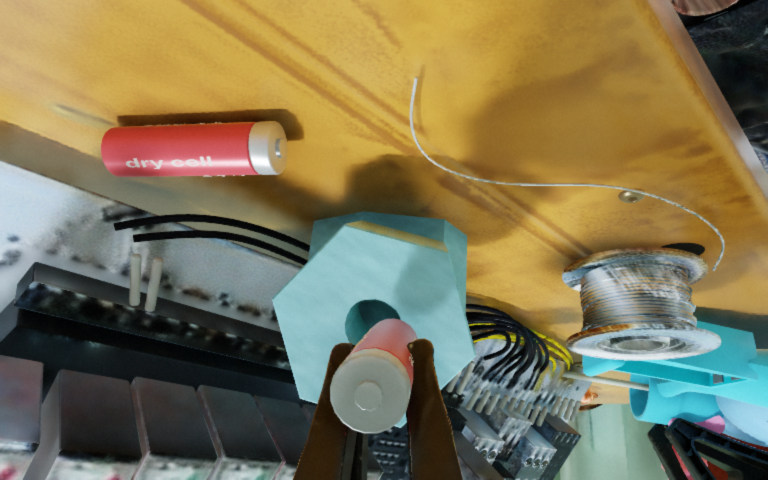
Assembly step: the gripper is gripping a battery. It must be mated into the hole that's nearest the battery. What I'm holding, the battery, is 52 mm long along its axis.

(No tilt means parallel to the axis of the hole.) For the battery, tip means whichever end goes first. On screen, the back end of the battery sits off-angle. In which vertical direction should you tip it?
Down

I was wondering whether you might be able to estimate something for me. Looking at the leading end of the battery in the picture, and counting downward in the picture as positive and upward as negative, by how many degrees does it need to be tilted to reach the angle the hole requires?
-5°

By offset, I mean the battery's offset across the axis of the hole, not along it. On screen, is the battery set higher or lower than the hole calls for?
lower

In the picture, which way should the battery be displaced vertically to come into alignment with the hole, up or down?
Up

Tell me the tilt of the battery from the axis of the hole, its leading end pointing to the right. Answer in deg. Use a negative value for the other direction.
1

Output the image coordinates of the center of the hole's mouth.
(372, 327)

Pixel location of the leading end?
(392, 344)

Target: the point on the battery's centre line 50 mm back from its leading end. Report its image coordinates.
(369, 393)

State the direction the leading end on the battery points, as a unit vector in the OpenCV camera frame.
[0.10, 0.02, 0.99]

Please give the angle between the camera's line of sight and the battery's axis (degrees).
11°

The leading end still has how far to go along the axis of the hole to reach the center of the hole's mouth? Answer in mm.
Unclear from nearly end-on: roughly 0 to 9 mm. A look from the side would settle it.

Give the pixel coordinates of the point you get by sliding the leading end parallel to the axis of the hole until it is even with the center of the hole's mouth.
(393, 339)

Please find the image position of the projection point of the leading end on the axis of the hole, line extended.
(370, 331)
